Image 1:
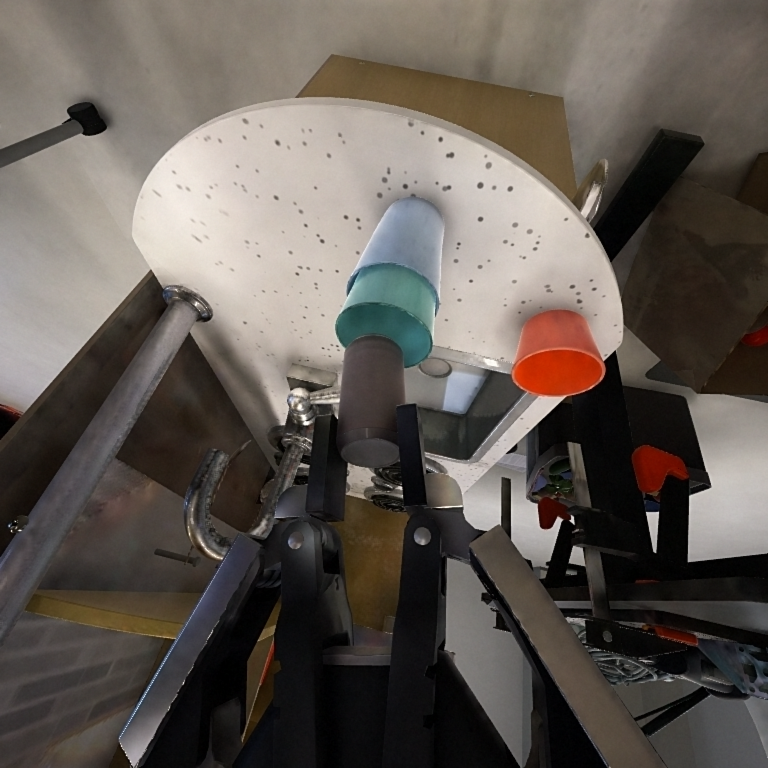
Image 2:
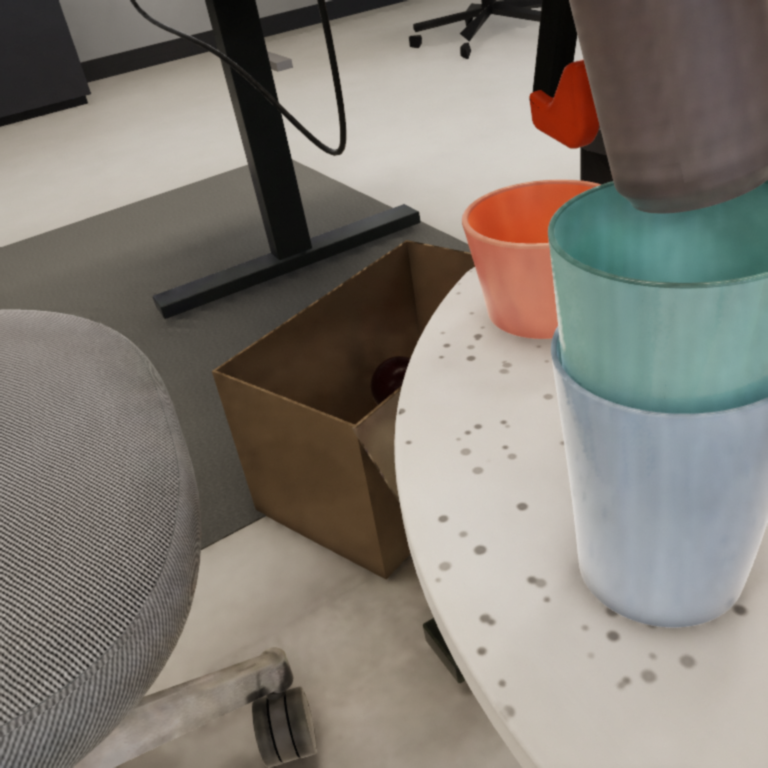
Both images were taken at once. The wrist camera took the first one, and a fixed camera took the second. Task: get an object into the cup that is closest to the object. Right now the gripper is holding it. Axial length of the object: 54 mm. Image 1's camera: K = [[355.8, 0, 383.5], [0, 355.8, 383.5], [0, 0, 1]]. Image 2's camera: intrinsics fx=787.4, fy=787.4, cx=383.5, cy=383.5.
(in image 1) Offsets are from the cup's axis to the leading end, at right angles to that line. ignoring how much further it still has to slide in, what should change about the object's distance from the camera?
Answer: make it closer

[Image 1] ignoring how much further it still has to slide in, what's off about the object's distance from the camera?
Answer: it's too far

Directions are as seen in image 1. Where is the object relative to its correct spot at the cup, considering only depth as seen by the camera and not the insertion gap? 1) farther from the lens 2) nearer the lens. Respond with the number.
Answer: 1

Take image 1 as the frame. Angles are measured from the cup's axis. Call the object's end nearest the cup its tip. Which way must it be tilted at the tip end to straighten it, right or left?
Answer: right

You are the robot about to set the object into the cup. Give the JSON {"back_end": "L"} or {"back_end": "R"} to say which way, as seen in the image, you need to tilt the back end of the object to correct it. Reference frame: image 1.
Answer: {"back_end": "L"}

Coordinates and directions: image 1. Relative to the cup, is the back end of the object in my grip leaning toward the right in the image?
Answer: Yes

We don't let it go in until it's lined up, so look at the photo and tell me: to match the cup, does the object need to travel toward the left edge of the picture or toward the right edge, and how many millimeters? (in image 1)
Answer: Toward the right edge, 2.6 mm

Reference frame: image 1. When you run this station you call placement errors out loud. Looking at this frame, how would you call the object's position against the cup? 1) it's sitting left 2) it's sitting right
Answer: 1

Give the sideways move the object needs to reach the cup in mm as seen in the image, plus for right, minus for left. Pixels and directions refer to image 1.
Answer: +2.6 mm

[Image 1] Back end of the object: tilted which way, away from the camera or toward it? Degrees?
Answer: Toward the camera, 9°
